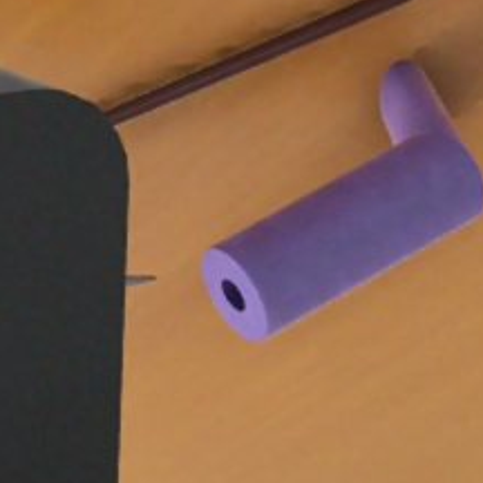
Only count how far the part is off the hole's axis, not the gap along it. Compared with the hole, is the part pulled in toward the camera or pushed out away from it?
Pushed out
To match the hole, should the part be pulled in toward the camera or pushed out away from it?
Pulled in
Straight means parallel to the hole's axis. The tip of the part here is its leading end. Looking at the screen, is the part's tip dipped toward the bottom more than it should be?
Yes
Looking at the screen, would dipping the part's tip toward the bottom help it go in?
No
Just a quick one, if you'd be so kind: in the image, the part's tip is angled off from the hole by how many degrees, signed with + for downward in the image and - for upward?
+21°
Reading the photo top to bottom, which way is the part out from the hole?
Toward the top
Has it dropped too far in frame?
No
